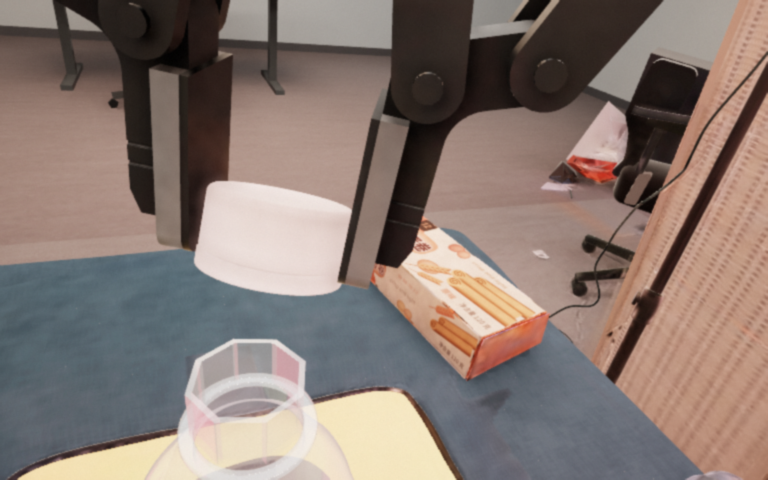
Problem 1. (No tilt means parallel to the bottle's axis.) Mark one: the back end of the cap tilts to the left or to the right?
right
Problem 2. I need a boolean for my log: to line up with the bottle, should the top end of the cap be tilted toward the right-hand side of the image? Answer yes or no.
no
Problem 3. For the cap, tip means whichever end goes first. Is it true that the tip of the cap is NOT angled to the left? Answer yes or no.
no
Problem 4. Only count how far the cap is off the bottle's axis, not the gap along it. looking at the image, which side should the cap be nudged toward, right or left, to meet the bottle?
left
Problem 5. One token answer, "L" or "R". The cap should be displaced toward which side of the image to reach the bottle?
L
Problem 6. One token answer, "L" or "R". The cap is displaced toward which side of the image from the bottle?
R
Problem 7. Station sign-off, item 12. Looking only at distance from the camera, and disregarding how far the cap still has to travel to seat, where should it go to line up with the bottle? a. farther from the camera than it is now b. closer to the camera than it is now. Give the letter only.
b
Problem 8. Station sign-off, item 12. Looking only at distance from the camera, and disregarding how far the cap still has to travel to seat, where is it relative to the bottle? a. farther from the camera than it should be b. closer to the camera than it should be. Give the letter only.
a
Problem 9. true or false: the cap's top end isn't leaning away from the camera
false
